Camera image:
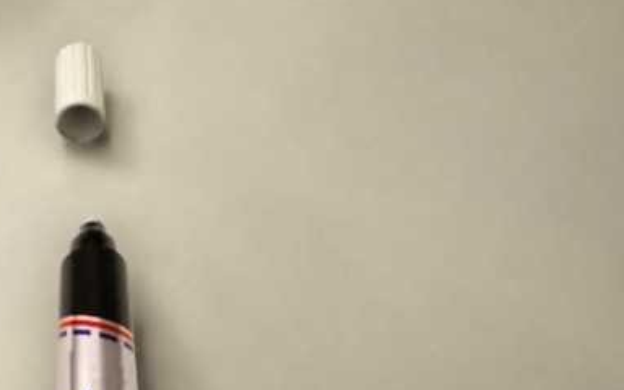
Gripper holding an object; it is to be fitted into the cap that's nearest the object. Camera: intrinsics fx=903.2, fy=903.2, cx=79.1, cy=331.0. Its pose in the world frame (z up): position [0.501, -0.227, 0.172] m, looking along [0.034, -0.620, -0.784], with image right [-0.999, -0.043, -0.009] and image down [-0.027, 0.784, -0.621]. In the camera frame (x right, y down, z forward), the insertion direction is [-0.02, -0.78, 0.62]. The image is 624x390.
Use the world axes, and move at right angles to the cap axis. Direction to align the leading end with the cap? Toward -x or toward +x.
+x
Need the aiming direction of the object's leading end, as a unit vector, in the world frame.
[0.05, -0.98, -0.20]
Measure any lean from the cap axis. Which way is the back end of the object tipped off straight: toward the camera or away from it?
The back end is tipped toward the camera.
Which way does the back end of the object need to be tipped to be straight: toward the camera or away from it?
The back end needs to be tipped away from the camera.
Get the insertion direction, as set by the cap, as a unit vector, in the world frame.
[0.06, -1.00, 0.00]
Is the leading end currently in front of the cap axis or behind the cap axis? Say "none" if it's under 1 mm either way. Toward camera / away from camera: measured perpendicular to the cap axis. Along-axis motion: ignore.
In front
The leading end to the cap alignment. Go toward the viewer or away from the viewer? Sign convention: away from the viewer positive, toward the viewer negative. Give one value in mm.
1.9
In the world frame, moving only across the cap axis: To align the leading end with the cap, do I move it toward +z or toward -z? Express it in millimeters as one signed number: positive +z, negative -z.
-1.9
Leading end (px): (92, 219)
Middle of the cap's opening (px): (80, 123)
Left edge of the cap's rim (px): (58, 123)
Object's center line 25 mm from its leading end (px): (94, 282)
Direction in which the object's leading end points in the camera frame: [-0.01, -0.65, 0.76]
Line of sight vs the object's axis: 33.3°
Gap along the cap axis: 38.2 mm
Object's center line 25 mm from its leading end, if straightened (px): (95, 299)
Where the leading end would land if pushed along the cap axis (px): (88, 117)
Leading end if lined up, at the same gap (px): (82, 225)
